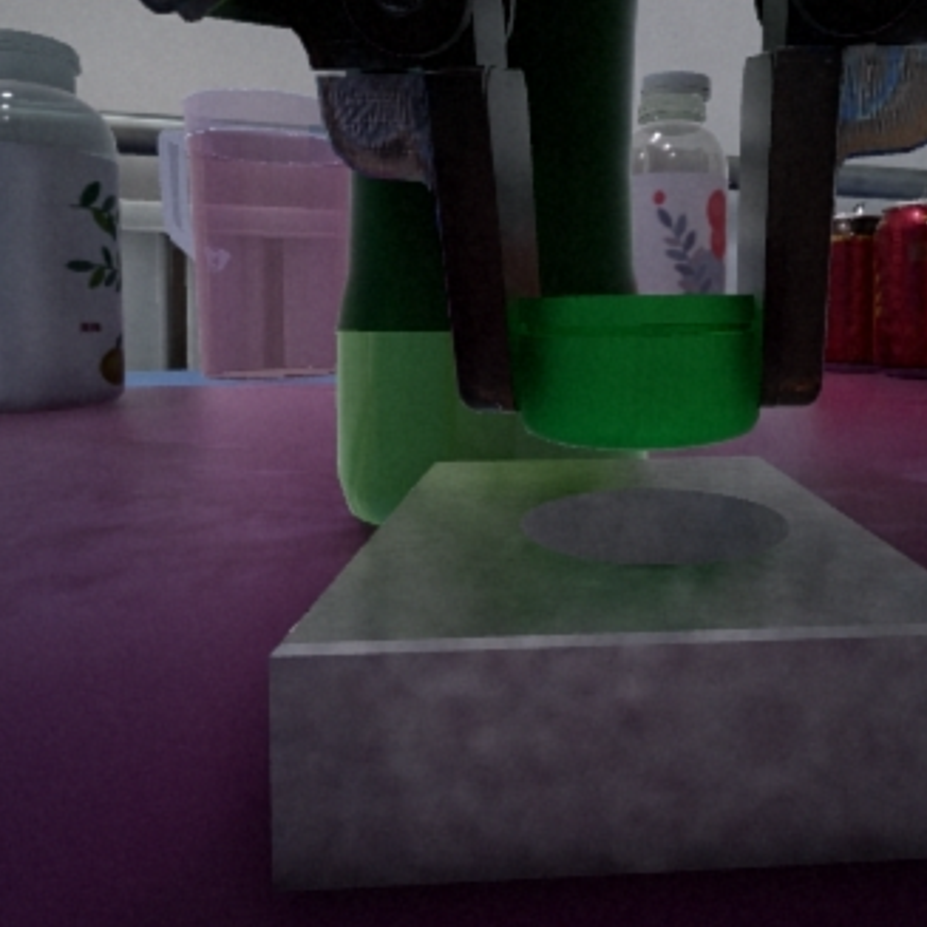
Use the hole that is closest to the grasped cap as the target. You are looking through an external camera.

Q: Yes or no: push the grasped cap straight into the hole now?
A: No. Shift the grasped cap 1.7 mm right and 7.0 mm toward the camera. Then push it straight in.

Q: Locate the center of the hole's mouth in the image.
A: (653, 519)

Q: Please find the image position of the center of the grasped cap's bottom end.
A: (638, 430)

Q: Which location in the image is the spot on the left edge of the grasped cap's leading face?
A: (524, 430)

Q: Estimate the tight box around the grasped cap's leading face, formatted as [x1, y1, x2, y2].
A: [522, 412, 757, 454]

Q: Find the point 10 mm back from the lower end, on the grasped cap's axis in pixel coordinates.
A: (637, 349)

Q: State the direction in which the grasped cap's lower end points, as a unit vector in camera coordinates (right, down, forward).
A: [0.02, 1.00, 0.04]

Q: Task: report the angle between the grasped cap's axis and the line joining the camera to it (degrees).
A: 80

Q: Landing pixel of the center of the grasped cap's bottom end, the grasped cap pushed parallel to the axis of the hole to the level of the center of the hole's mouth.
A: (639, 503)

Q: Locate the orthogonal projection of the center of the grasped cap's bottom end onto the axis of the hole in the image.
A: (652, 439)

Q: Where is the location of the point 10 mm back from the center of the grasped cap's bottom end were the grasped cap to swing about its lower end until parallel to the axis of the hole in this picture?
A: (638, 349)

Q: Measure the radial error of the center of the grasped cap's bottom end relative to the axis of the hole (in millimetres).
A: 7.2
